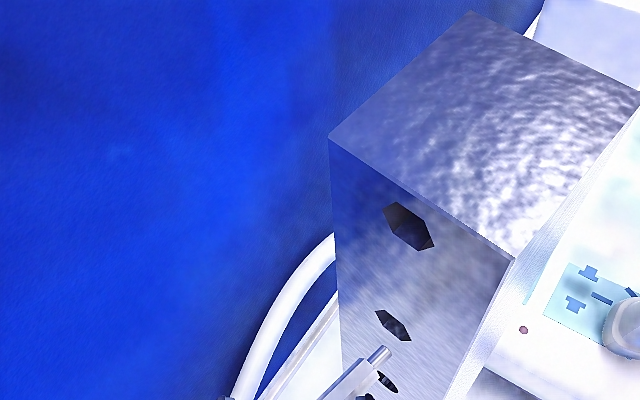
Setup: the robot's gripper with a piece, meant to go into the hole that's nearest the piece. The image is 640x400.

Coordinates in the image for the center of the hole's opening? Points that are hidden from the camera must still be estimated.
(392, 325)
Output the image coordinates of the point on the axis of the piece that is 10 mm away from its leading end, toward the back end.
(351, 385)
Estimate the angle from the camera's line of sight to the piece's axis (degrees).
74 degrees
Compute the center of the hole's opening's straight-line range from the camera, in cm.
11.7 cm
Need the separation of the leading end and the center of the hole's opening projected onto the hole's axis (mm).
4 mm
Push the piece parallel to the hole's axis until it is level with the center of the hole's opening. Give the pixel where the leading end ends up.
(399, 336)
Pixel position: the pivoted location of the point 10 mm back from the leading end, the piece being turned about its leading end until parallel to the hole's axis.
(354, 388)
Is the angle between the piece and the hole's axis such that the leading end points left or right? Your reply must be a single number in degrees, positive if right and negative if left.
+4
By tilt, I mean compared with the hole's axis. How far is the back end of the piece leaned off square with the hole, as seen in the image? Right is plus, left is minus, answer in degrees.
-4°
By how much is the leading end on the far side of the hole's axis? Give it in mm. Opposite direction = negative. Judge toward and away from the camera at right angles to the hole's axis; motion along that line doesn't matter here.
+2
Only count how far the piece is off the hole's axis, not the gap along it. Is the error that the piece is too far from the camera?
Yes
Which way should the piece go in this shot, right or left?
It should go left.
